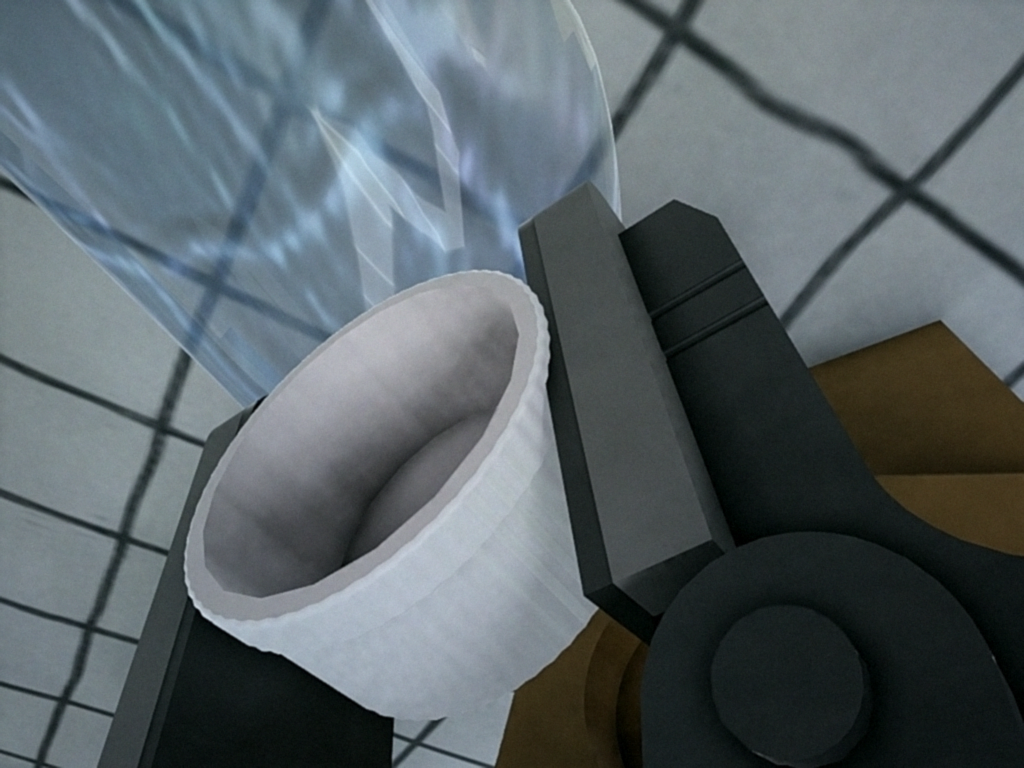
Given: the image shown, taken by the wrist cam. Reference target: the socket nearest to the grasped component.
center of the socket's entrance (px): (695, 688)
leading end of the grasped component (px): (478, 540)
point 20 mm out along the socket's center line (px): (628, 631)
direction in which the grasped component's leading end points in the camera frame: [0.53, 0.65, 0.54]
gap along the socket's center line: 47.1 mm
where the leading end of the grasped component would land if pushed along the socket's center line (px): (686, 704)
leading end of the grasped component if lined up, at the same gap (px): (493, 517)
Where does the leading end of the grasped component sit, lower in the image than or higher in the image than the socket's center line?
lower
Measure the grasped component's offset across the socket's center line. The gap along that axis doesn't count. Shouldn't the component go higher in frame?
Yes
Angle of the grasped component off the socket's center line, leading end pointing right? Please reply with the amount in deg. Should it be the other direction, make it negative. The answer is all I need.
0
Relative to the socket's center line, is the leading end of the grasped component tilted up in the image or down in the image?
down
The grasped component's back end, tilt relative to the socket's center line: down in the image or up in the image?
up
